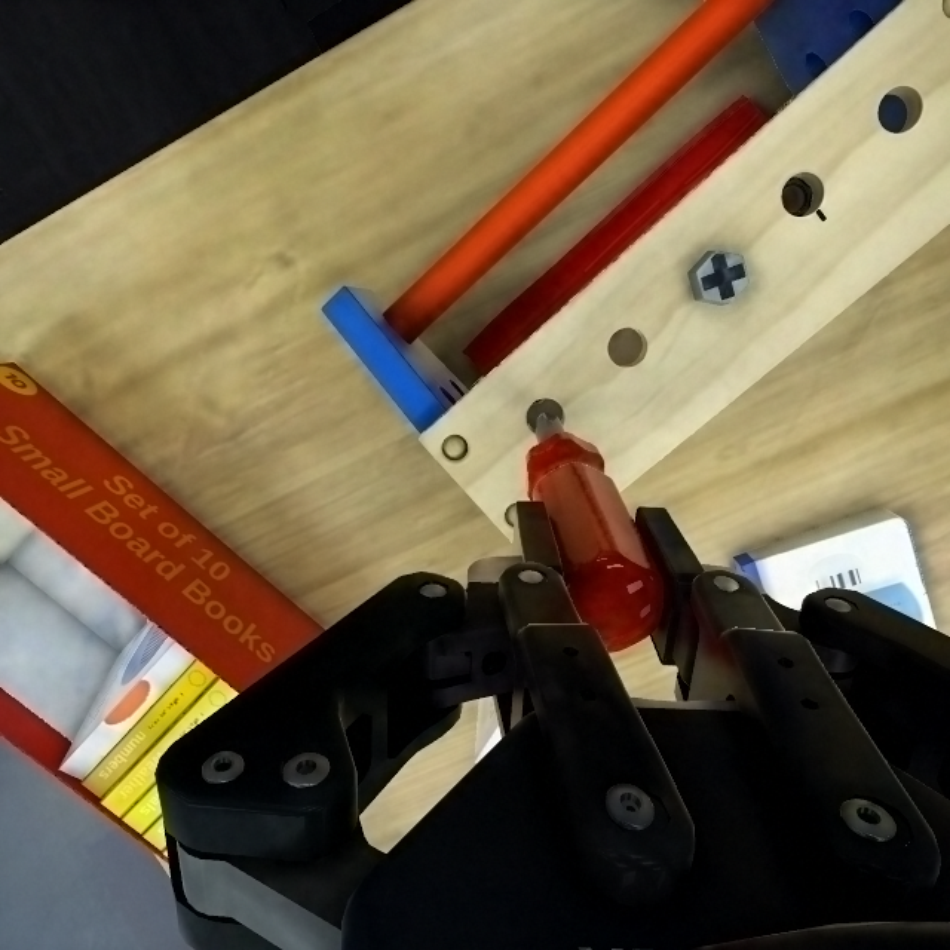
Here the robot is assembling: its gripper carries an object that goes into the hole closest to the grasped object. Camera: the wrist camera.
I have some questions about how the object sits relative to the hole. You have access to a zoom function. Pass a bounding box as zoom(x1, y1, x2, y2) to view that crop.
zoom(470, 360, 620, 510)
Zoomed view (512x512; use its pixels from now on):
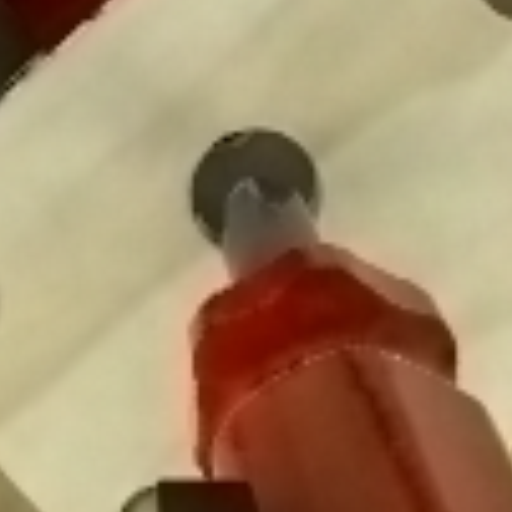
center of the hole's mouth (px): [256, 193]

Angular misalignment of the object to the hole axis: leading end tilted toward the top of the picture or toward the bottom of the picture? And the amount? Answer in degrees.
9° up
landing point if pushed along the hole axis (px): [251, 190]

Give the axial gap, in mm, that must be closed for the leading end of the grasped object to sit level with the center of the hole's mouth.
Can't tell exactly from nearly end-on: probably 0 to 27 mm. A side view would settle it.
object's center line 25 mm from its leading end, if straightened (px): [265, 231]

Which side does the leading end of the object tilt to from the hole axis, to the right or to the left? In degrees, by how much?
3° left

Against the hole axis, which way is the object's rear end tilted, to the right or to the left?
right
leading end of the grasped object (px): [252, 193]
